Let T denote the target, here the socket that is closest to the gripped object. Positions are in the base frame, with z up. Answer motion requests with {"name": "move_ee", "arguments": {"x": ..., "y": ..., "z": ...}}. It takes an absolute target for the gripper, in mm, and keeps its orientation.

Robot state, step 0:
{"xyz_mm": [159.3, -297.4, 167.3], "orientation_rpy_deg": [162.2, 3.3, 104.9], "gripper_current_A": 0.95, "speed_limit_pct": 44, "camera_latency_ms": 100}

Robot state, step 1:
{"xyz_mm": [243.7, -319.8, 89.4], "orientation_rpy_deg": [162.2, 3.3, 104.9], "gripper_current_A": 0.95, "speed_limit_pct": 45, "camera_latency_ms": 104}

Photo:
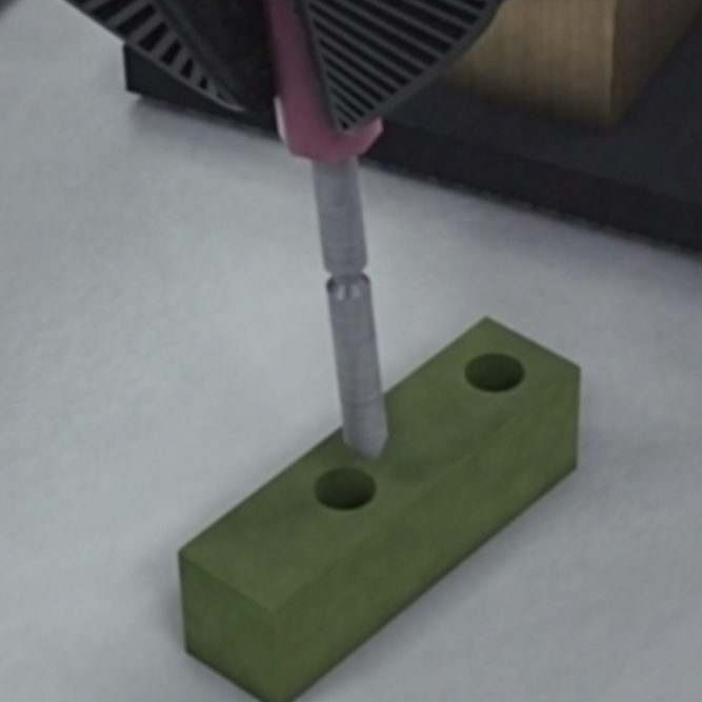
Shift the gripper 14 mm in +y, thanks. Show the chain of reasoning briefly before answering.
Now at [243.7, -319.8, 89.4]
Move by [0.0, 14.0, 0.0]
x: 243.7 + 0.0 = 243.7
y: -319.8 + 14.0 = -305.8
z: 89.4 + 0.0 = 89.4
=> {"name": "move_ee", "arguments": {"x": 243.7, "y": -305.8, "z": 89.4}}
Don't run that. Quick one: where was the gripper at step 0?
[159.3, -297.4, 167.3]
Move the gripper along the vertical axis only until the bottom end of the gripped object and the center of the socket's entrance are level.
{"name": "move_ee", "arguments": {"x": 243.7, "y": -319.8, "z": 82.7}}
